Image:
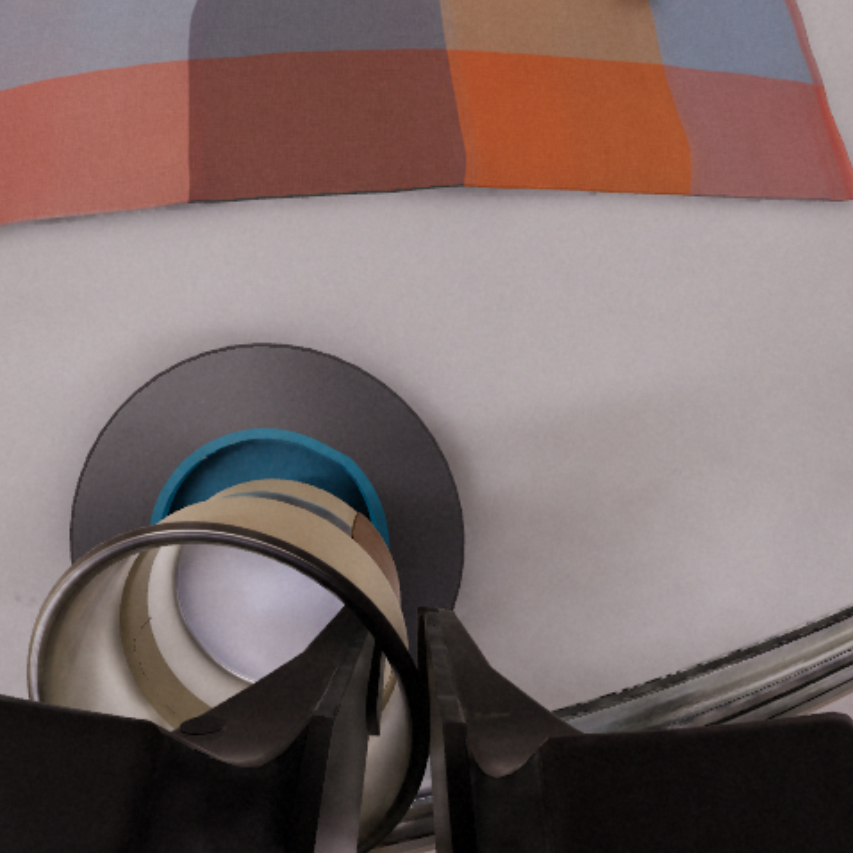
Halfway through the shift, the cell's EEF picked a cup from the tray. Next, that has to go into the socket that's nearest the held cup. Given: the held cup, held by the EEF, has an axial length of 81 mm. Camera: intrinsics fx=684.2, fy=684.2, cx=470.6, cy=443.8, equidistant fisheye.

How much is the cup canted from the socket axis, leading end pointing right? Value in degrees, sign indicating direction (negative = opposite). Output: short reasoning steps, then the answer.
Leading end at (280, 590)
50 mm back along its center line: (246, 662)
If it were straight, that would be at (283, 639)
The difference has a component of 38.6 px left
At about 4.44 px/mm, that's 38.6 / 4.44 = 8.7 mm
Its back end leans asin(8.7 / 50) = 10° that way, so its leading end points right
Answer: 10
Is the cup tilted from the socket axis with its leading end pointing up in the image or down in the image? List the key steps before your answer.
Leading end at (280, 590)
50 mm back along its center line: (246, 662)
If it were straight, that would be at (283, 639)
The difference has a component of 24.2 px down in the image
At about 4.24 px/mm, that's 24.2 / 4.24 = 5.7 mm
Its back end leans asin(5.7 / 50) = 7° that way, so its leading end points up in the image
Answer: up
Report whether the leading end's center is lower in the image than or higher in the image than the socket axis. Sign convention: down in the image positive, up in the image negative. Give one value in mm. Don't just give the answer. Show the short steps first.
Leading end at (280, 590), socket at (266, 549)
Gap along the axis ≈ 14.1 mm
Pushed straight in, it lands at (280, 580)
Its miss has a component of 30.8 px down in the image
Scale that way ≈ 3.16 px/mm
Offset = 30.8 / 3.16 = 9.7 mm
Answer: 9.7
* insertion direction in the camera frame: [-0.28, -0.01, 0.96]
